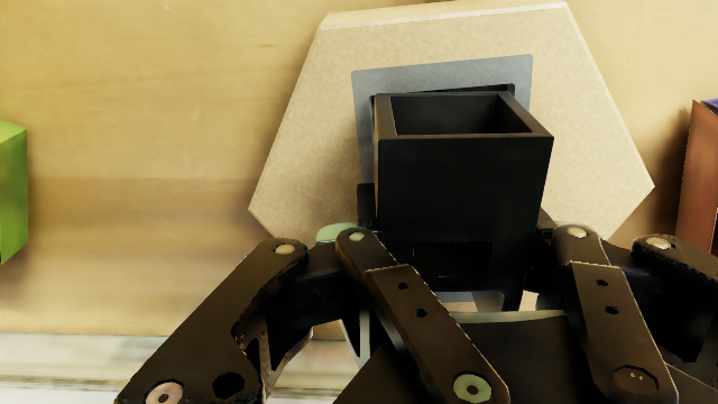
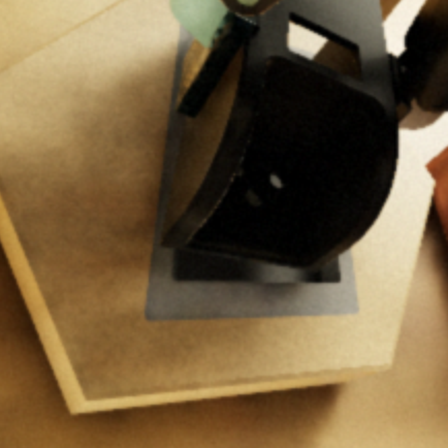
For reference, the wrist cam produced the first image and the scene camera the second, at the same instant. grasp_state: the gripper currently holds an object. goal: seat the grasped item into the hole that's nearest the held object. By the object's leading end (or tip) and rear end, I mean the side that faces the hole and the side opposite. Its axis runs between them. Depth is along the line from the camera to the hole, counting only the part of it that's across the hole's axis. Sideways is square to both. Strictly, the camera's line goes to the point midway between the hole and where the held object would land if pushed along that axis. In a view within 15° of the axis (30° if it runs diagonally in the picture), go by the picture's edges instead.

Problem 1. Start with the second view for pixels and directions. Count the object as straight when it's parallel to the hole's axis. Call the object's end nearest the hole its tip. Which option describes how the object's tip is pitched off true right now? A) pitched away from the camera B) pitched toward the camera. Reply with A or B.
B

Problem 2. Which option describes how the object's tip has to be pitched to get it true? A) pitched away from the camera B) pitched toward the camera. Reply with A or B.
A

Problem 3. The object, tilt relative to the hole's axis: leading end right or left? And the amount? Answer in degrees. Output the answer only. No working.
Left, 3 degrees

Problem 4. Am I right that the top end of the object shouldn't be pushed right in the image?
Yes

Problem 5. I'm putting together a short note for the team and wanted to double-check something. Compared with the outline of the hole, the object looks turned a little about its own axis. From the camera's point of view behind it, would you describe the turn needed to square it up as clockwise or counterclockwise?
Counterclockwise

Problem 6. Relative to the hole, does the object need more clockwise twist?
No.

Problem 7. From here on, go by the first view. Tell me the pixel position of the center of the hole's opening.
(442, 199)

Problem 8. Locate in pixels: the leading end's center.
(433, 199)

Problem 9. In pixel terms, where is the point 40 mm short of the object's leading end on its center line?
(452, 263)

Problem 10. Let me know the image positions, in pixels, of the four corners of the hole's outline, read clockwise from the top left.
(368, 95), (515, 83), (502, 284), (386, 288)

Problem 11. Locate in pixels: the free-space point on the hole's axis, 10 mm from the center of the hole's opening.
(444, 213)

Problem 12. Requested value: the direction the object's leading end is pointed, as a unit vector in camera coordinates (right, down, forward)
[-0.01, -0.48, 0.88]

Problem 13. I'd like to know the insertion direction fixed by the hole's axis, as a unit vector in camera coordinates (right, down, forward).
[0.06, -0.50, 0.87]

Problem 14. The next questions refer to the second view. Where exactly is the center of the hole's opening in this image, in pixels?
(262, 149)

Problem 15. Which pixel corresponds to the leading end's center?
(256, 136)

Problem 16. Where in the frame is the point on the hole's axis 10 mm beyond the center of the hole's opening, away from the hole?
(275, 133)

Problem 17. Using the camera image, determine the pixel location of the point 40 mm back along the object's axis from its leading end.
(324, 61)

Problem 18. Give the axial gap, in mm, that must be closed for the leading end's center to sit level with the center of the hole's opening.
3.2 mm

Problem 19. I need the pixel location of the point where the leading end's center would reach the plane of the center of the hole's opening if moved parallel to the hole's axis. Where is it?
(252, 141)

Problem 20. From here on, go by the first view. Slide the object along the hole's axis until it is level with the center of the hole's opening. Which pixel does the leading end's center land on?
(433, 195)

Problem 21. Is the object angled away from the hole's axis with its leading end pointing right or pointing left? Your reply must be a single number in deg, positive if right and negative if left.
-4

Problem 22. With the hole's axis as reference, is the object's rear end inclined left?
No
